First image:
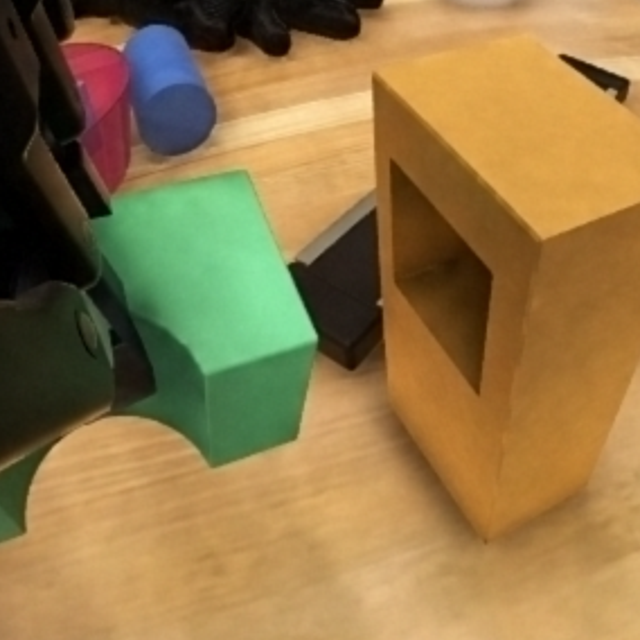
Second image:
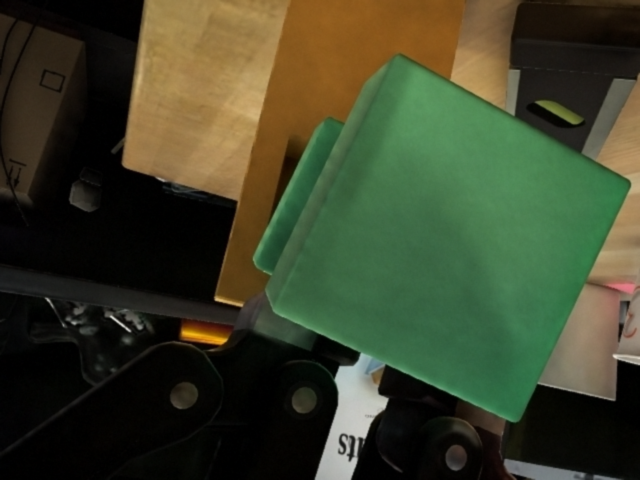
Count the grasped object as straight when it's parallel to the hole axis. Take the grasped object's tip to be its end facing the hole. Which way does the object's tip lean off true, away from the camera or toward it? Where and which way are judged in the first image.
Away
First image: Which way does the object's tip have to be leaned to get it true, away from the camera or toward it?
Toward
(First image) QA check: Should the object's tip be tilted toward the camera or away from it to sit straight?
The tip should be tilted 7° toward the camera.
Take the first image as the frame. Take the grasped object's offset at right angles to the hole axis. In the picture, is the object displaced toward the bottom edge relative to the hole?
No
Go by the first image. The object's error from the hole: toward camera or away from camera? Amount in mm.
Toward camera, 9 mm.
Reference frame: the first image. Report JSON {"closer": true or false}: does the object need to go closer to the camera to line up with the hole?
{"closer": false}
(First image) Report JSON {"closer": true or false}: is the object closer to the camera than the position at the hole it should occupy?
{"closer": true}
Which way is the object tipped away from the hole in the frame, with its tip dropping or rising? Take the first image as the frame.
dropping
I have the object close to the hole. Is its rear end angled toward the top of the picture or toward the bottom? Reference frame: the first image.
Top
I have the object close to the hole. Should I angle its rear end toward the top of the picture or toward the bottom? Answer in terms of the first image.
Bottom
